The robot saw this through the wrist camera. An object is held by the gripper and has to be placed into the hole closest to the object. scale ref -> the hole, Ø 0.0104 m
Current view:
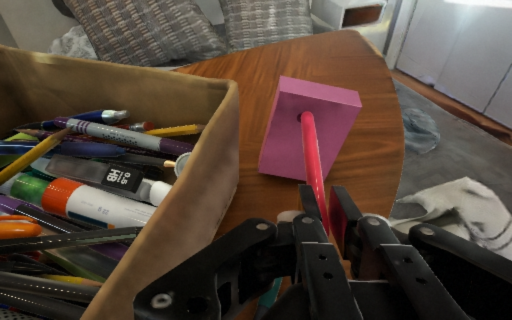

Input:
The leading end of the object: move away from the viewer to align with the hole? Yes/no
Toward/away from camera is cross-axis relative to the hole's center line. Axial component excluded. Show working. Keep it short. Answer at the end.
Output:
Leading end at (306, 114), hole at (303, 117)
Gap along the axis ≈ 9.5 mm
Pushed straight in, it lands at (306, 107)
Its miss has a component of 10.4 px toward the viewer
Scale that way ≈ 1.09 px/mm
Offset = 10.4 / 1.09 = 9.5 mm
Answer: Yes
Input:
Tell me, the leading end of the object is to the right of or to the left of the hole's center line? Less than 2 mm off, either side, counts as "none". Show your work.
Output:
Leading end at (306, 114), hole at (303, 117)
Gap along the axis ≈ 9.5 mm
Pushed straight in, it lands at (306, 107)
Its miss has a component of 3.5 px to the right
Scale that way ≈ 1.34 px/mm
Offset = 3.5 / 1.34 = 2.6 mm
Answer: Right
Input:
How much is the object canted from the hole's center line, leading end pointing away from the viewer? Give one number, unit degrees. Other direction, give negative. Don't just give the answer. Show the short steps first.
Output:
If it were straight, the object would be seen about 36° from end-on
It's seen about 39° from end-on
Its rear end leans 39 - 36 = 3° away from the viewer, so its leading end points toward the viewer
Answer: -3
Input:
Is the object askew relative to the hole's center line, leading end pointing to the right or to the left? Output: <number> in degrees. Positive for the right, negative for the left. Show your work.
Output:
Leading end at (306, 114)
50 mm back along its center line: (312, 166)
If it were straight, that would be at (310, 163)
The difference has a component of 2.5 px to the right
At about 1.66 px/mm, that's 2.5 / 1.66 = 1.5 mm
Its rear end leans asin(1.5 / 50) = 2° that way, so its leading end points to the left
Answer: -2
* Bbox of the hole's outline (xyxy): [296, 112, 310, 123]
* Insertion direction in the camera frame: [0.08, -0.69, 0.72]
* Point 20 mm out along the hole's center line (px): (304, 134)
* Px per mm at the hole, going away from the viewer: 1.1
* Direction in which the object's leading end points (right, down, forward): [0.04, -0.73, 0.68]
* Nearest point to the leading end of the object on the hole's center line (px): (303, 125)
